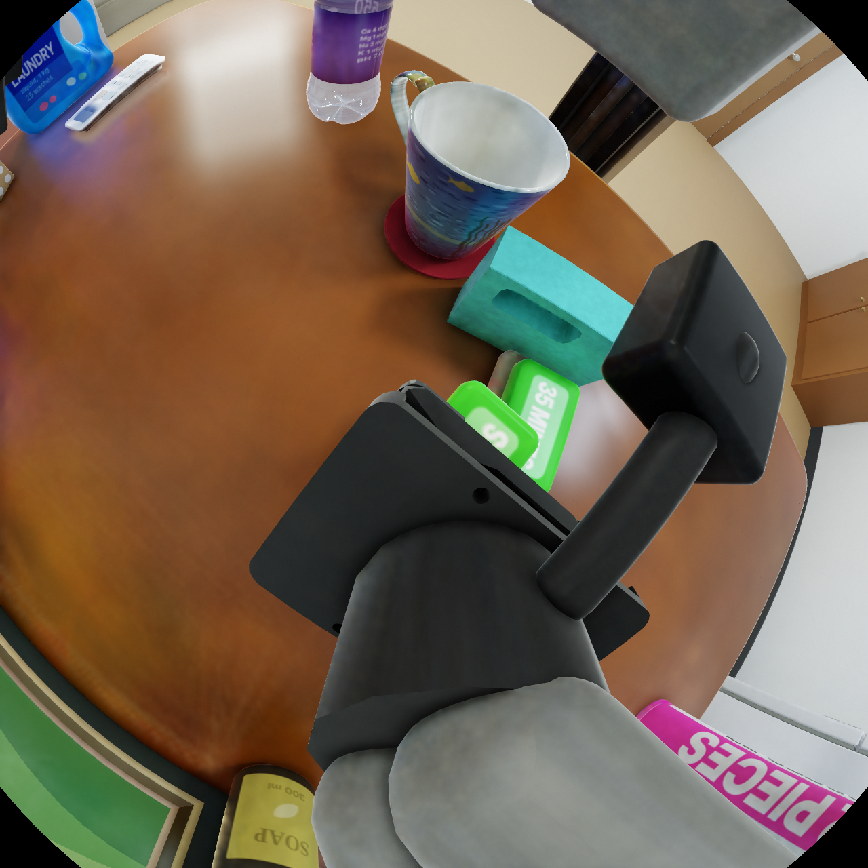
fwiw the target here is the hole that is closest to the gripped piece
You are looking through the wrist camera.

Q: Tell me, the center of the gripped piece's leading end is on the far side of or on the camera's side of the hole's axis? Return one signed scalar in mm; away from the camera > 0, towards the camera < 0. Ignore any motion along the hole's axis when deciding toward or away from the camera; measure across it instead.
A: -11.0
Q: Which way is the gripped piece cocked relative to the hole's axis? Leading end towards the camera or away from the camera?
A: towards
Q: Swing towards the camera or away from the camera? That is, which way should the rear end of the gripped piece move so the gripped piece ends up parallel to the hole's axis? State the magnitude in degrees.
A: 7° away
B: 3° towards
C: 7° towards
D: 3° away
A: C
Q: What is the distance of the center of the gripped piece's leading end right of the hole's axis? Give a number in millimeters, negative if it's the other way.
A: 1.1
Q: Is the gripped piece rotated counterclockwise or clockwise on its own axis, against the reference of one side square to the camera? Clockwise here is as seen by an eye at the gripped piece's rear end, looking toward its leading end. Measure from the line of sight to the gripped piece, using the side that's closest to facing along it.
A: clockwise
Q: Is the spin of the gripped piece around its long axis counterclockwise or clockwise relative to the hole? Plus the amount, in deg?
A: 2° counterclockwise
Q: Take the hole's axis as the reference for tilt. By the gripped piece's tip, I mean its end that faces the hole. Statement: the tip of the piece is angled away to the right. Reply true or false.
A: true
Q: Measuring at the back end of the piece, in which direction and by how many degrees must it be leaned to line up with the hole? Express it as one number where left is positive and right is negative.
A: -18°
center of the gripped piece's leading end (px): [506, 406]
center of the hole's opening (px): [537, 317]
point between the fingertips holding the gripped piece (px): [455, 468]
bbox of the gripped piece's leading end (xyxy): [473, 378, 539, 434]
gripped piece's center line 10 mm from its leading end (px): [494, 422]
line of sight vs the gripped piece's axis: 80°
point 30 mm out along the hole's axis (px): [521, 361]
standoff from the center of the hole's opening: 60.7 mm
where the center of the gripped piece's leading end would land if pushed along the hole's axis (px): [542, 309]
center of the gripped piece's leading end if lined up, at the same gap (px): [502, 411]
